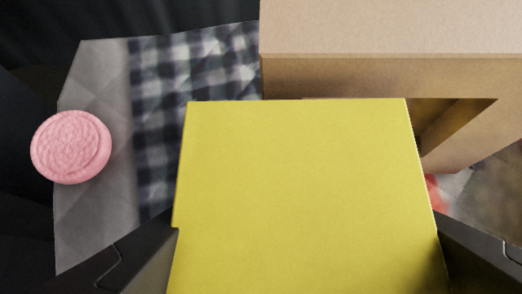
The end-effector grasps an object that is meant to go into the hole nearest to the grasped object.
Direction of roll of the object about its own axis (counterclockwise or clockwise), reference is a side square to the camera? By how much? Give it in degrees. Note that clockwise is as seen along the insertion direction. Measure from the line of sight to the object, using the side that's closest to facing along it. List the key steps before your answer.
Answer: Across its leading end, its midline runs from (203, 154) to (378, 152)
Square to the camera, that would run from (204, 157) to (379, 149)
So it's rolled about 4° clockwise
Final answer: Clockwise, 4°
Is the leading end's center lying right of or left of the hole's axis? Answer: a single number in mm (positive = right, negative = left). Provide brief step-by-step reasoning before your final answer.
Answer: Leading end at (290, 153), hole at (374, 133)
Gap along the axis ≈ 13.2 mm
Pushed straight in, it lands at (290, 117)
Its miss has a component of 83.1 px left
Scale that way ≈ 2.8 px/mm
Offset = 83.1 / 2.8 = 29.7 mm
Final answer: -29.7
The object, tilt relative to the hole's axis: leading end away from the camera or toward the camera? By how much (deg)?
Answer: Away, 12°
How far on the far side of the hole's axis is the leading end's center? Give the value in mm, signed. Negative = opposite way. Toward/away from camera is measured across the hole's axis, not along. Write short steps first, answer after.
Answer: Leading end at (290, 153), hole at (374, 133)
Gap along the axis ≈ 13.2 mm
Pushed straight in, it lands at (290, 117)
Its miss has a component of 20.6 px toward the camera
Scale that way ≈ 1.02 px/mm
Offset = 20.6 / 1.02 = 20.2 mm
Final answer: -20.2
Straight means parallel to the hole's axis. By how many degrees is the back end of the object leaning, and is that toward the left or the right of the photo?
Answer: 4°, toward the right.
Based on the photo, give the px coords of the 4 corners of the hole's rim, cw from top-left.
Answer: (301, 97), (499, 98), (423, 157), (292, 156)
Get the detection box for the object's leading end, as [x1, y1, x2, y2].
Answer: [185, 96, 405, 190]
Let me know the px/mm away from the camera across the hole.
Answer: 0.9
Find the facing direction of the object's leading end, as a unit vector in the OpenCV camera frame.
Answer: [0.00, -0.86, 0.51]
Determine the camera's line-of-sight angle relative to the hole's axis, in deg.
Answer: 70°
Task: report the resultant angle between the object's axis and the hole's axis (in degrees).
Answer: 12°
